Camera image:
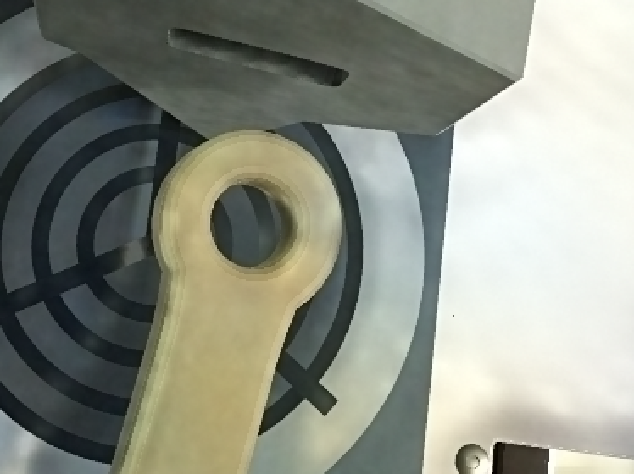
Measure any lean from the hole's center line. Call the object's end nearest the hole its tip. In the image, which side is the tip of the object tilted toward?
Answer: Right
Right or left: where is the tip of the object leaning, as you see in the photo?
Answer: right
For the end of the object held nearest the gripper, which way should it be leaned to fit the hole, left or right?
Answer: right
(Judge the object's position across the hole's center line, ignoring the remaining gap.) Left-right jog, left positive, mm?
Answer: 5.1 mm
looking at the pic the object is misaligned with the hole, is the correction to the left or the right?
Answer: to the left
